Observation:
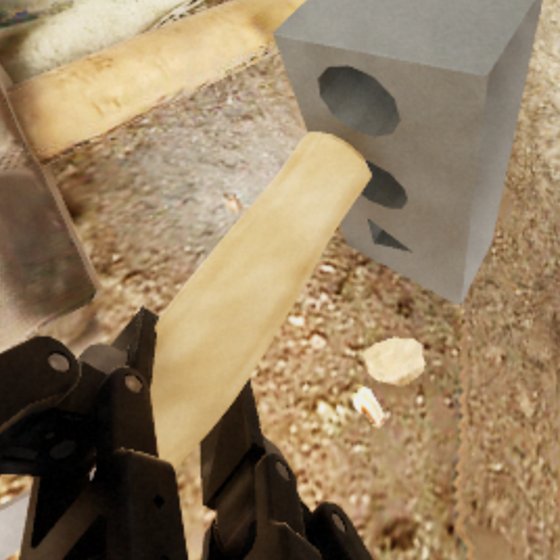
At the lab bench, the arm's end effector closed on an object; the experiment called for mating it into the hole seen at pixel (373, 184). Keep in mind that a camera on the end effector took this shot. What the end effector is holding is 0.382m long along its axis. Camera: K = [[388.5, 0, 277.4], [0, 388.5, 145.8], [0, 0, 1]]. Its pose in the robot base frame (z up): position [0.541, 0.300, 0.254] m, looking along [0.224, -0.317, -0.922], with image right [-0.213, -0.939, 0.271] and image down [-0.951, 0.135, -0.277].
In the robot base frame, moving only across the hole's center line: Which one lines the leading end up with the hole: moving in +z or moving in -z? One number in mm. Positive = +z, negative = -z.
-17.9
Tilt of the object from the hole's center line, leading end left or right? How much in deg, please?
Left, 2°
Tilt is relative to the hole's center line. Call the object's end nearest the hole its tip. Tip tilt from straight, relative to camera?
4° toward the camera.
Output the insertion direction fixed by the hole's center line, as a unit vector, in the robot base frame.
[0.62, -0.78, 0.00]
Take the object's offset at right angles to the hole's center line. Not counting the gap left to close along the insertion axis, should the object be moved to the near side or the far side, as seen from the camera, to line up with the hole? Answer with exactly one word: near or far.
far
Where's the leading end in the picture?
[339, 154]
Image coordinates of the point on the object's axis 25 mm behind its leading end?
[305, 202]
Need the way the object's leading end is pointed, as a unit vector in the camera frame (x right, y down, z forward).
[0.58, -0.75, 0.32]
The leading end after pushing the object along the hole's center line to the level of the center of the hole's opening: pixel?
[351, 138]
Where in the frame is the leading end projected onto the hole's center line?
[362, 199]
